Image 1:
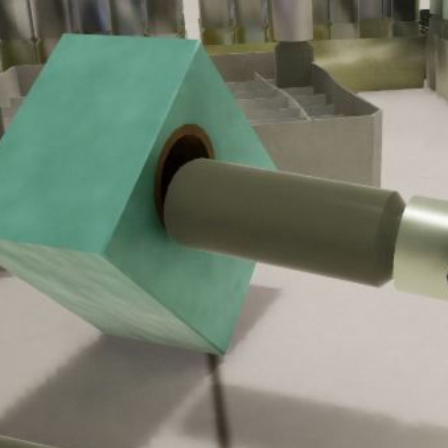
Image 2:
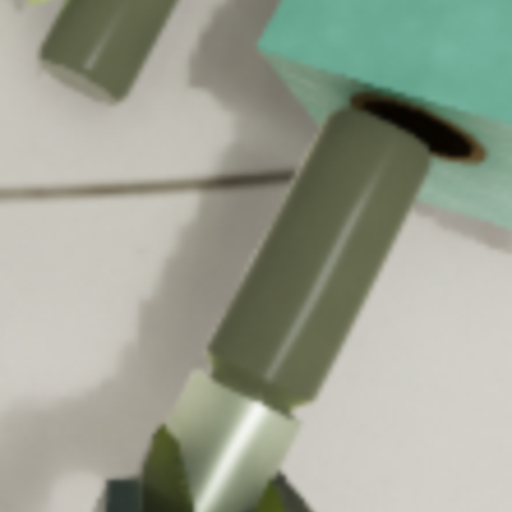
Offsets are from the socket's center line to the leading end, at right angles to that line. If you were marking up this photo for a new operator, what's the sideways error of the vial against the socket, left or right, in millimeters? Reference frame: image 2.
Left, 5.1 mm

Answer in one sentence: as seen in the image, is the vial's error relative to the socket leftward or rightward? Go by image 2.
Its error is leftward.

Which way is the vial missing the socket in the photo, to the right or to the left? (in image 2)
It's missing it to the left.

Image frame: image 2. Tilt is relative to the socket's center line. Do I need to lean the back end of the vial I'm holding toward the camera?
Yes.

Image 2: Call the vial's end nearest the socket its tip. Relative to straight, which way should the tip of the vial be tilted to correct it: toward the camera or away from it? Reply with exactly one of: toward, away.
away

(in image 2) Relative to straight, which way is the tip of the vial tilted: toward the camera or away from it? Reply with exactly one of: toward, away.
toward

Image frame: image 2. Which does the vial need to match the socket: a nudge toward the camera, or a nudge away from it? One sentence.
It needs a nudge toward the camera.
